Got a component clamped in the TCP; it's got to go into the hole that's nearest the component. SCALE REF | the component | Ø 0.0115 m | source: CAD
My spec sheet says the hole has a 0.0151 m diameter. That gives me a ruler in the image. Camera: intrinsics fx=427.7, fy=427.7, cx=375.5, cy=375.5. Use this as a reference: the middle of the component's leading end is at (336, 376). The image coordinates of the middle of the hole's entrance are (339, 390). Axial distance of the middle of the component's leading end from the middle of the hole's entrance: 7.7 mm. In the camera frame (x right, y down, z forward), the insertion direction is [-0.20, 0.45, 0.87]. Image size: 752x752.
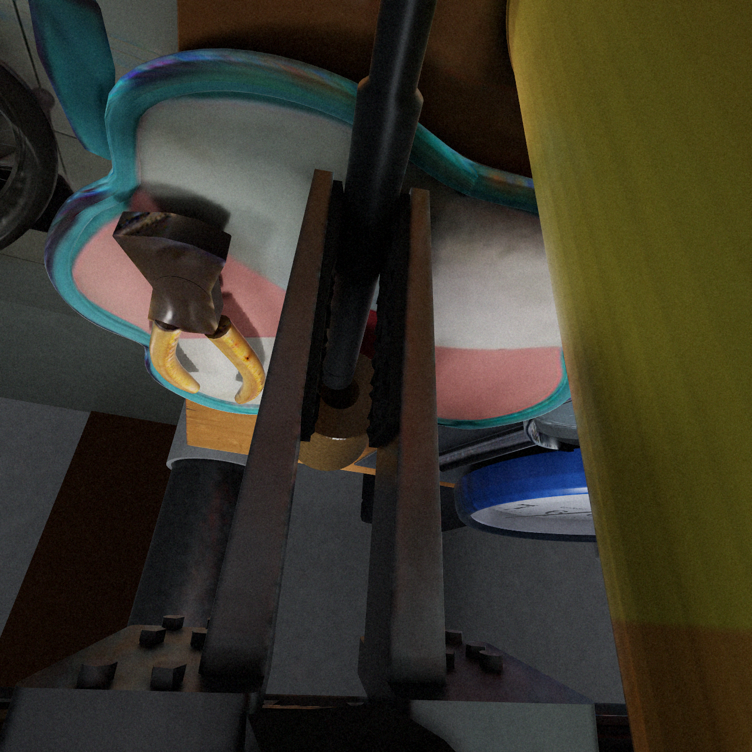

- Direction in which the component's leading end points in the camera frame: [-0.17, 0.49, 0.85]
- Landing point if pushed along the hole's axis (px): (334, 385)
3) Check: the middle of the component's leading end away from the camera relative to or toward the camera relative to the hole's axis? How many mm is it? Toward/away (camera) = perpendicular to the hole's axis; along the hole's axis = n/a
Away, 1.5 mm
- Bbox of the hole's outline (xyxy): [319, 372, 359, 409]
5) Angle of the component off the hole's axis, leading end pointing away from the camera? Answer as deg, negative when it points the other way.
-2
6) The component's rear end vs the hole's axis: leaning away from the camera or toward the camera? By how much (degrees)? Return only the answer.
Away, 2 degrees
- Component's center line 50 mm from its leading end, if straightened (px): (359, 290)
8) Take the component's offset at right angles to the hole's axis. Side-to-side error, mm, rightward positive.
-2.5 mm
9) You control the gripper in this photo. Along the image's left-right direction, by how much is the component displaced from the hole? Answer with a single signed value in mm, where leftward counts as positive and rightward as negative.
+2.5 mm
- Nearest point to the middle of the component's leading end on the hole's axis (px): (342, 381)
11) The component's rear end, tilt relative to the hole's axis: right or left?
Left
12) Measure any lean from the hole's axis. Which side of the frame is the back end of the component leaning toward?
Left
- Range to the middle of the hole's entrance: 16.2 cm
